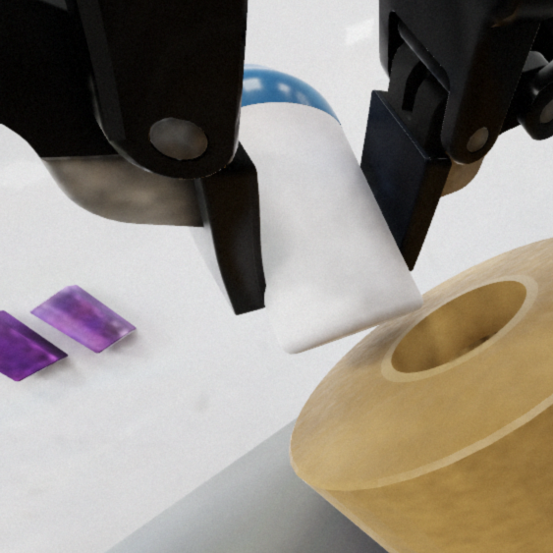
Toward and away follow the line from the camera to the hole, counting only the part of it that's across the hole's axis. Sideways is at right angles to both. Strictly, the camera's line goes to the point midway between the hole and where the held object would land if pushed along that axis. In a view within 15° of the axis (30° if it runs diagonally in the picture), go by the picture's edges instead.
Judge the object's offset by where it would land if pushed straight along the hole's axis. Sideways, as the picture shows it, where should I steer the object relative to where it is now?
Further right
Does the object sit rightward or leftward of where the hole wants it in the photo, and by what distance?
Leftward, 20.0 mm
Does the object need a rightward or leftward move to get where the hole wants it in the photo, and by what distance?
Rightward, 20.0 mm
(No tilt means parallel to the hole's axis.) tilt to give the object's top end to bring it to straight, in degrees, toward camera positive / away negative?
+15°
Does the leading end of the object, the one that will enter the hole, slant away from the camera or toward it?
toward
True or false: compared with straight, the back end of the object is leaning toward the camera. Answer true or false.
false
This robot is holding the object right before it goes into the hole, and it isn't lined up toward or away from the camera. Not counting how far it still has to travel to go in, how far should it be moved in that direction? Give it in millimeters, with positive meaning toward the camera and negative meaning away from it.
+14.9 mm
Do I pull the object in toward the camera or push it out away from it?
Pull it in toward the camera, 14.9 mm.
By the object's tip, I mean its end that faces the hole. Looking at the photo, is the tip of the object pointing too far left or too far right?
It's pointing too far left.
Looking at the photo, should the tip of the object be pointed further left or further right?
It should be pointed further right.
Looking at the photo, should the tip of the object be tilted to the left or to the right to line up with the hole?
To the right.
